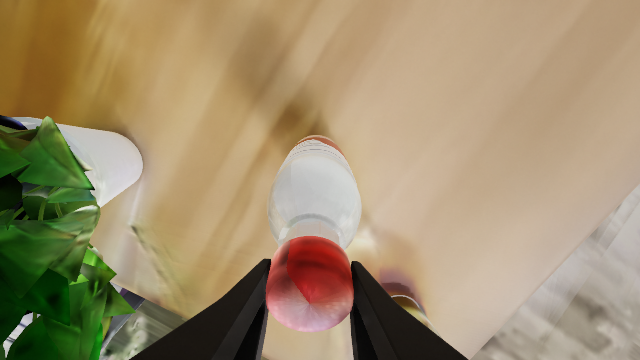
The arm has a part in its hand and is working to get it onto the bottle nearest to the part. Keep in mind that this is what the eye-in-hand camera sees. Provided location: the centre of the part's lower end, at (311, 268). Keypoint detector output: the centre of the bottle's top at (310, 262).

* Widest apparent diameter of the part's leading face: 80 px
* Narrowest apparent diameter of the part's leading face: 62 px
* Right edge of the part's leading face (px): (351, 270)
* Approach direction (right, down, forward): [0.00, -0.26, 0.97]
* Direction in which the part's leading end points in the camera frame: [-0.01, -0.42, 0.91]
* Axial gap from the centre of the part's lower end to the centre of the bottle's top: 5.2 mm
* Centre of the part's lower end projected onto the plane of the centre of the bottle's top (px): (311, 261)
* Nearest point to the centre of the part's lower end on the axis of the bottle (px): (310, 269)
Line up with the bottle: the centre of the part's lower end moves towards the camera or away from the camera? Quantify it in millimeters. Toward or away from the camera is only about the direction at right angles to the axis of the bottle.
Away, 0.2 mm
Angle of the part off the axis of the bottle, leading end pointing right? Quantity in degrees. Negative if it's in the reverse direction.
-1
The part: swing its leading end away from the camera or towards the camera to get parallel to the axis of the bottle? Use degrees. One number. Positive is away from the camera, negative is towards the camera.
10
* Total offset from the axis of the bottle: 0.3 mm
